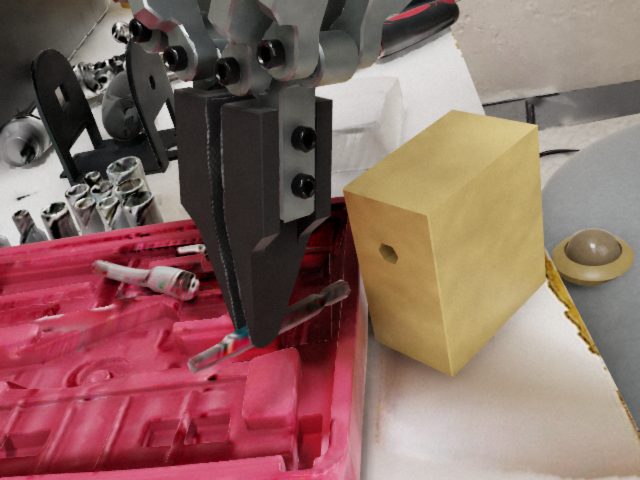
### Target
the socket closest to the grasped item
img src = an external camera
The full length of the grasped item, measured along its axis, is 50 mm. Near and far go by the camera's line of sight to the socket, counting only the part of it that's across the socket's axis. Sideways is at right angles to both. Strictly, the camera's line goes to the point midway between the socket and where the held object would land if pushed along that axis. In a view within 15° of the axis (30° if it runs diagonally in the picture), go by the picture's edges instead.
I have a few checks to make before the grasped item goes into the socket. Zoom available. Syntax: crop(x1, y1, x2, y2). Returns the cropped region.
crop(280, 230, 440, 390)
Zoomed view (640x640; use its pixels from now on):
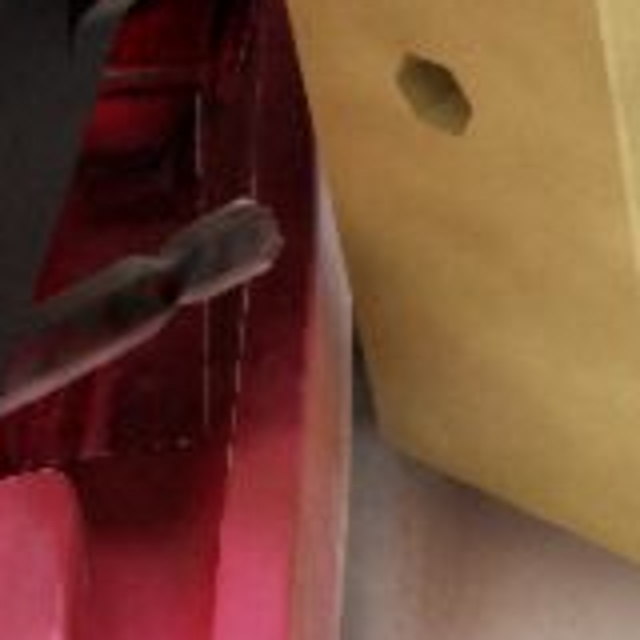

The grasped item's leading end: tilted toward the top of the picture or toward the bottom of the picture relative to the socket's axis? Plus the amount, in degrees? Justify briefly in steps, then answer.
Leading end at (261, 230)
20 mm back along its center line: (37, 343)
If it were straight, that would be at (50, 403)
The difference has a component of 54.6 px toward the top of the picture
At about 15.92 px/mm, that's 54.6 / 15.92 = 3.4 mm
Its rear end leans asin(3.4 / 20) = 10° that way, so its leading end points toward the bottom of the picture
So: down, 10°

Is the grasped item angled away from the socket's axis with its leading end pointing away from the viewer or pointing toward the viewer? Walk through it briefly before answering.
If it were straight, the grasped item would be seen about 60° from end-on
It's seen about 52° from end-on
Its rear end leans 60 - 52 = 8° toward the viewer, so its leading end points away from the viewer
So: away

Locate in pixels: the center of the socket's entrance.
(434, 95)

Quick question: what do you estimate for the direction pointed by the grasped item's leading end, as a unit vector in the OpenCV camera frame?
[0.72, -0.31, 0.62]

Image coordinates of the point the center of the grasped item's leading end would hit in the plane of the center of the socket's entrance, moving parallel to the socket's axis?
(432, 89)
